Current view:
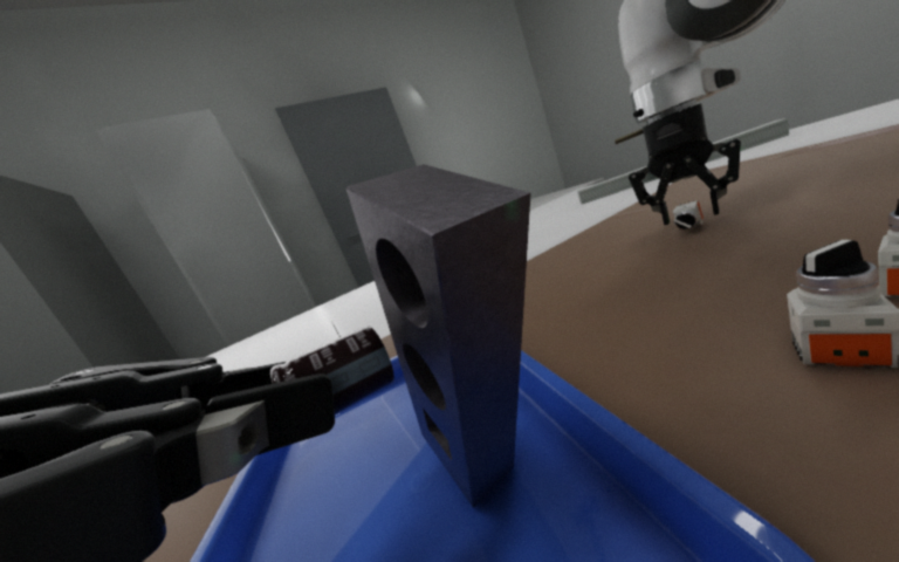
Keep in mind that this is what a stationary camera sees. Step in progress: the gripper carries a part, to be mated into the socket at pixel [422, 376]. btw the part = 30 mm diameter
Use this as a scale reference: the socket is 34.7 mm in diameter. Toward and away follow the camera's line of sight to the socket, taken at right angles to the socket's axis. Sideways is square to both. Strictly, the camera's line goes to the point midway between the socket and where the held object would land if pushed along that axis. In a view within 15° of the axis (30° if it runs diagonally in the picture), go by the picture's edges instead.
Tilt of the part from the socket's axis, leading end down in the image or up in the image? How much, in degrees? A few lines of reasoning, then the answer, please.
Leading end at (380, 353)
20 mm back along its center line: (340, 373)
If it were straight, that would be at (341, 376)
The difference has a component of 3.2 px up in the image
At about 2.2 px/mm, that's 3.2 / 2.2 = 1.5 mm
Its rear end leans asin(1.5 / 20) = 4° that way, so its leading end points down in the image
So: 4° down
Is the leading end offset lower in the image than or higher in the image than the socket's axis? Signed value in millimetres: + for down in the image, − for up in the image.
-19.7
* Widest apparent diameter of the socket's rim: 78 px
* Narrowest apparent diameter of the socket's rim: 18 px
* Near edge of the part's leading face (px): (386, 347)
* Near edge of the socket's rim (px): (432, 373)
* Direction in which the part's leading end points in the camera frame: [0.81, -0.34, 0.48]
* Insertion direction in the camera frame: [0.79, -0.42, 0.45]
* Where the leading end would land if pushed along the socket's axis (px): (398, 343)
